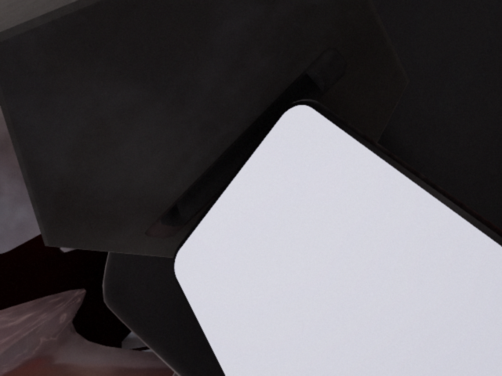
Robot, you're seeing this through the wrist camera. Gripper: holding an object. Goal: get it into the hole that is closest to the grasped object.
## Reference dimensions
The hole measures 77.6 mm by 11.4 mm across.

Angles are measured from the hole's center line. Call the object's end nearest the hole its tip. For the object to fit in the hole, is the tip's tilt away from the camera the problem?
Yes
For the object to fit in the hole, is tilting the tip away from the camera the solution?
No
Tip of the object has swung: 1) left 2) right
1
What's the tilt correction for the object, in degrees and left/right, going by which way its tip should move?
11° right
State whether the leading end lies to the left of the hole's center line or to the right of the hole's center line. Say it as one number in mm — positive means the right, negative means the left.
-4.6
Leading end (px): [231, 184]
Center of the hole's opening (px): [234, 161]
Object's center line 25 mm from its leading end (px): [273, 237]
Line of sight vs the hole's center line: 51 degrees
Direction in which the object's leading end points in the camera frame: [-0.53, -0.62, 0.58]
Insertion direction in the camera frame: [-0.38, -0.74, 0.55]
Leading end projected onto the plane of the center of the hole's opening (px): [223, 168]
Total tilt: 11 degrees
